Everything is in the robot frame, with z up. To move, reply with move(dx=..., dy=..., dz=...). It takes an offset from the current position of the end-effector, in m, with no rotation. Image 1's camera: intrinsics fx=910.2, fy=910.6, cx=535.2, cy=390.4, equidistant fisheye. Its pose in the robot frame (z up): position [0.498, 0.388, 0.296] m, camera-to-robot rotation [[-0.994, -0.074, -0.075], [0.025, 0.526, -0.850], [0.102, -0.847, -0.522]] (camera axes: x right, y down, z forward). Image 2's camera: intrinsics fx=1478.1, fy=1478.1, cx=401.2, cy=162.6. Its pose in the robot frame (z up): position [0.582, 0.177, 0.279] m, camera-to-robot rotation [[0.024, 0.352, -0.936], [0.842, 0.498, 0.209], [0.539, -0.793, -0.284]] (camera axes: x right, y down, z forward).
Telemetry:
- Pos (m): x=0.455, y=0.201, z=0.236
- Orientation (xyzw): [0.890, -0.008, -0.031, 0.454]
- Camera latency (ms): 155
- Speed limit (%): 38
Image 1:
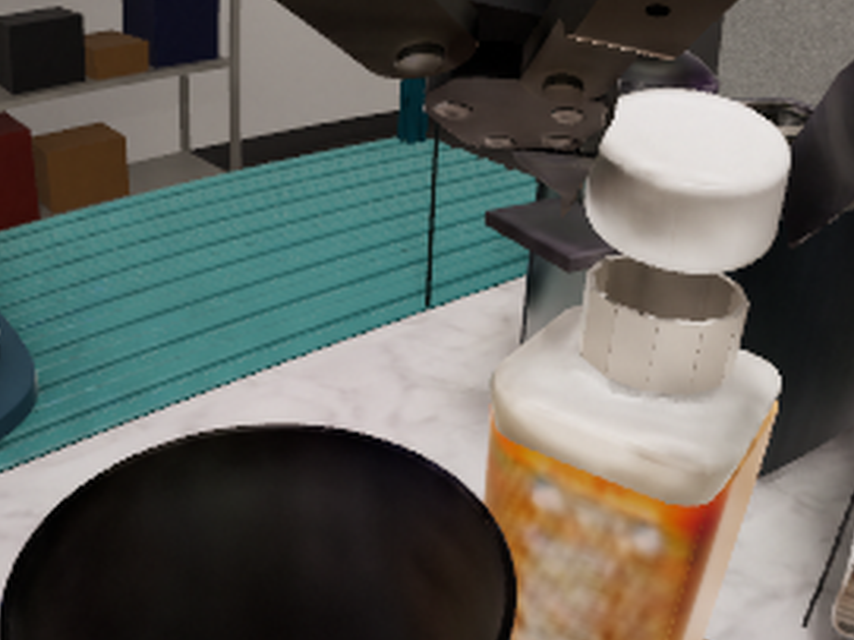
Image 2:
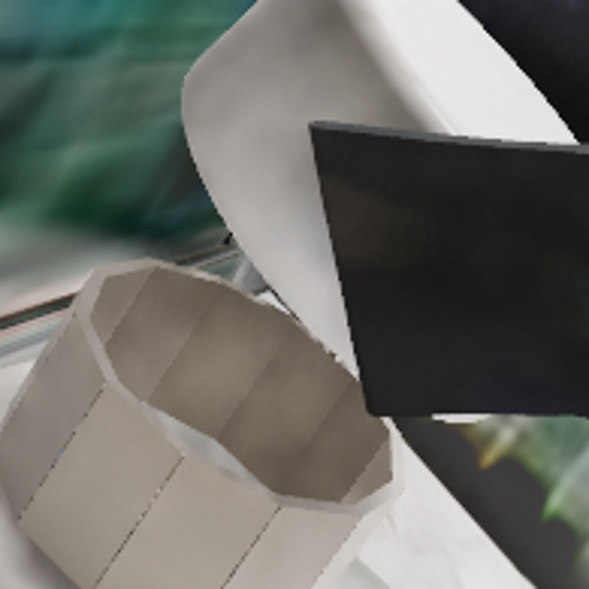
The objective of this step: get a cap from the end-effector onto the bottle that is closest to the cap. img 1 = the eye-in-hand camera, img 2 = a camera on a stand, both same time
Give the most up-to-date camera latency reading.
155 ms
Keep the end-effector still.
move(dx=0.000, dy=0.000, dz=0.000)
